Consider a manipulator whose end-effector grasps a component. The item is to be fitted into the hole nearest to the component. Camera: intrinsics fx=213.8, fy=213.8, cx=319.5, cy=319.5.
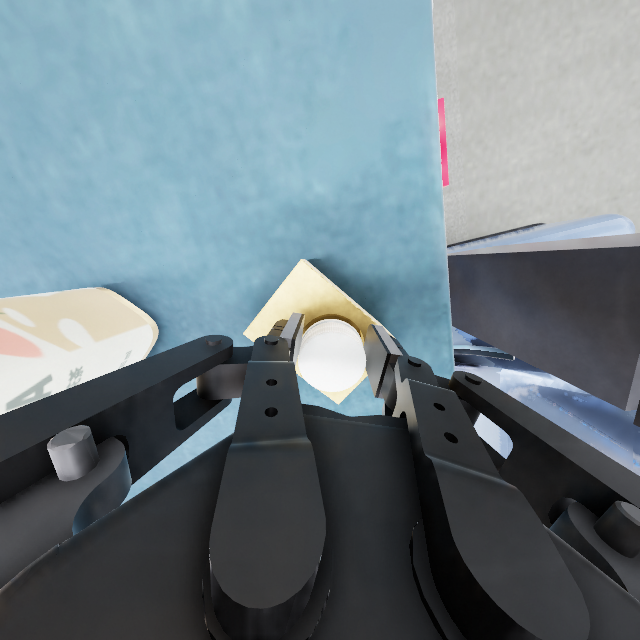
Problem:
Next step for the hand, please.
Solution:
It's lined up and straight, so push it straight in.

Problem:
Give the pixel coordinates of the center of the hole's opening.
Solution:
(331, 346)

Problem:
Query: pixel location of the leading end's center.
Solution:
(331, 348)

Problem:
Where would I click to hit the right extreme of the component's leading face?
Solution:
(362, 345)

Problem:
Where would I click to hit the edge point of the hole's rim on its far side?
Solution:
(334, 375)

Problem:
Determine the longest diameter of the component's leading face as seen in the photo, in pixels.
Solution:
62 px

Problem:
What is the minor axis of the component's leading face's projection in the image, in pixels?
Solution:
57 px

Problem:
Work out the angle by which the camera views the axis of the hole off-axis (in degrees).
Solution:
22°

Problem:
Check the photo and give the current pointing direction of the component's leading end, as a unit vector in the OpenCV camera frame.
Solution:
[0.02, -0.29, 0.96]

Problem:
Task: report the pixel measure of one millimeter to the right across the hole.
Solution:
1.6

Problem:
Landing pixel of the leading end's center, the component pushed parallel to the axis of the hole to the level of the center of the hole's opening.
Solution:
(330, 346)

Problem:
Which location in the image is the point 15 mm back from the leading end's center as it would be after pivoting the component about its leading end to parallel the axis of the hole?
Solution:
(332, 359)

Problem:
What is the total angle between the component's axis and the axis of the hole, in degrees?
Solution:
2°
